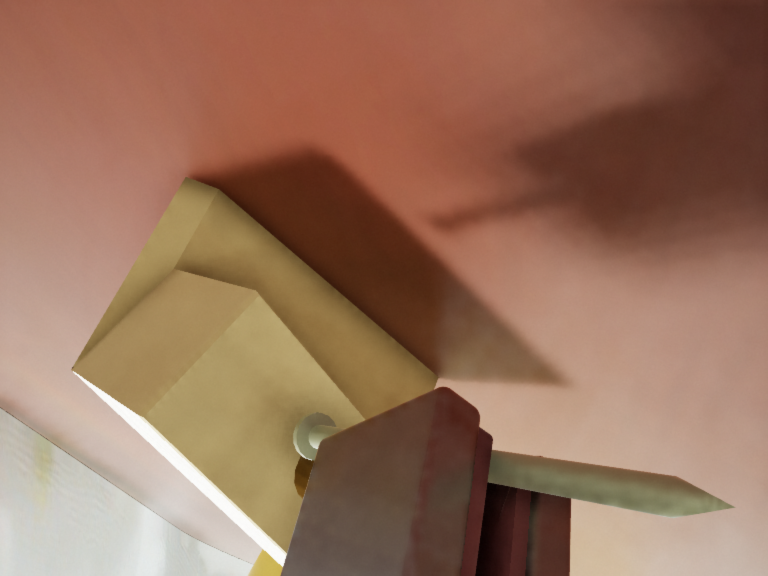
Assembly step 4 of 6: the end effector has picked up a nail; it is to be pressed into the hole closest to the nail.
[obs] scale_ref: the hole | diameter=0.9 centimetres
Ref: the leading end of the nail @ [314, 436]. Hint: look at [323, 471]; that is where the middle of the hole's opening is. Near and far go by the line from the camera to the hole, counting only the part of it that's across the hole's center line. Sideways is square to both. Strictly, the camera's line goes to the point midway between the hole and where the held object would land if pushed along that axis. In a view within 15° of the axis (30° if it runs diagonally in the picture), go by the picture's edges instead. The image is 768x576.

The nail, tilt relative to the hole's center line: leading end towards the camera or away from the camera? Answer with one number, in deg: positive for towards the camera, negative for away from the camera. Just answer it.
-8
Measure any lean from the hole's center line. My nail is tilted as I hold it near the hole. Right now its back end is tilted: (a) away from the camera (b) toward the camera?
b
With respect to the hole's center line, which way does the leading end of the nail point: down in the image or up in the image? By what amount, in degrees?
8° down
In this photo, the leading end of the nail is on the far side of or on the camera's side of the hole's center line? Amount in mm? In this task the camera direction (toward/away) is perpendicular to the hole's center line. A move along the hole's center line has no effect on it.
7.8 mm to the camera's side
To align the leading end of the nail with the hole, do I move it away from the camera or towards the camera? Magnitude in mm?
7.8 mm away
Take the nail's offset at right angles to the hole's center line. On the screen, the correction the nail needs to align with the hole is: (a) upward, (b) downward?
(b) downward
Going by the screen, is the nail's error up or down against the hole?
The error is up on the screen.
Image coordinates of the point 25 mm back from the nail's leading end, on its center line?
[429, 455]
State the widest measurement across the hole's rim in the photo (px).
68
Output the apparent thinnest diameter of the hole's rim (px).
52
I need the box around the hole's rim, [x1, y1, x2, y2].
[294, 438, 350, 504]
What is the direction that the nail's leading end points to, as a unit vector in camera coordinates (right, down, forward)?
[-0.54, 0.07, 0.84]
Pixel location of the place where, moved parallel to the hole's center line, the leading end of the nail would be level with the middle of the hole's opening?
[294, 426]
